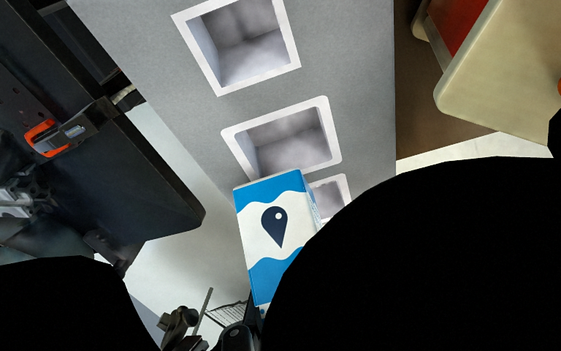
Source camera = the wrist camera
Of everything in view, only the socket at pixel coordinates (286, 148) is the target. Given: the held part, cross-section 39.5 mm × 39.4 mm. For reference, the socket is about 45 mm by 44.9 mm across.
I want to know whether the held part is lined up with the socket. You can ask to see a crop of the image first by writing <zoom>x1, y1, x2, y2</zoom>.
<zoom>140, 0, 430, 290</zoom>
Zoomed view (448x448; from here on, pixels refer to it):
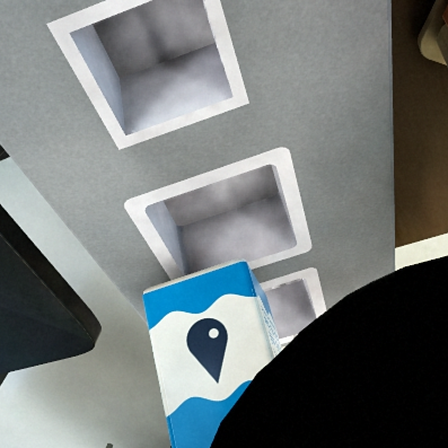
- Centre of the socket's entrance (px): [226, 228]
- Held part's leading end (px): [206, 290]
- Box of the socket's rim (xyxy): [142, 161, 298, 281]
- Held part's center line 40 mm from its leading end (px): [231, 391]
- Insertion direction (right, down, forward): [-0.17, -0.78, 0.61]
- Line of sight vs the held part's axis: 66°
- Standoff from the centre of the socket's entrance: 6 mm
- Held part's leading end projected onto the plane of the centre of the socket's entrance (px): [203, 277]
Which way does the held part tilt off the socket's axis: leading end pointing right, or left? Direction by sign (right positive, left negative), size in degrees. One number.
-2
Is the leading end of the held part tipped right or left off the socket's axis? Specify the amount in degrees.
Left, 2°
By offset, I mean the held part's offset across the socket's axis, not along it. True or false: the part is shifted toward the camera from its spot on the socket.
False
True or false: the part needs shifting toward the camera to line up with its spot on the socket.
True
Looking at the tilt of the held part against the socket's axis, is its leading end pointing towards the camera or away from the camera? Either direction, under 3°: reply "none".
Towards
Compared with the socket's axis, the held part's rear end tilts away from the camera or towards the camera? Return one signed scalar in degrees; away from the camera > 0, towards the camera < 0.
11
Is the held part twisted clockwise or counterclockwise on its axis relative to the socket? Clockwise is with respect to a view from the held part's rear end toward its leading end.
Counterclockwise
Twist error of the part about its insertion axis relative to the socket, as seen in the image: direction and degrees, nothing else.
counterclockwise 2°
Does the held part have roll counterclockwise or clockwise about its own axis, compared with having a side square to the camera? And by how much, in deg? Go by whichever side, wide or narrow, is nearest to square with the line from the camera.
Counterclockwise, 11°
